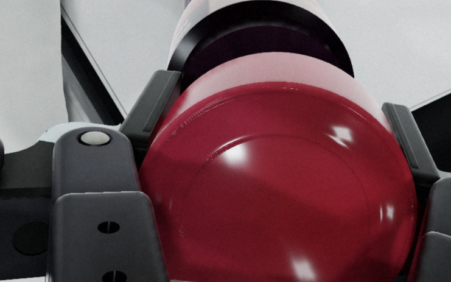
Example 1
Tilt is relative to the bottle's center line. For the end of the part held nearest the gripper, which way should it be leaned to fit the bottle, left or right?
right

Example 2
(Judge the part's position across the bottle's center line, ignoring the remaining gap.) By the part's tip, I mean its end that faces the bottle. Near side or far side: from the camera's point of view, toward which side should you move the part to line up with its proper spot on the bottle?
Near side

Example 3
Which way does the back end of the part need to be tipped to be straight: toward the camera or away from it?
The back end needs to be tipped away from the camera.

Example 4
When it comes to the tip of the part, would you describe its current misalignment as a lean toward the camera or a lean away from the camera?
Away

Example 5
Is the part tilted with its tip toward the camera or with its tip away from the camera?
It's tilted 4° with its tip away from the camera.
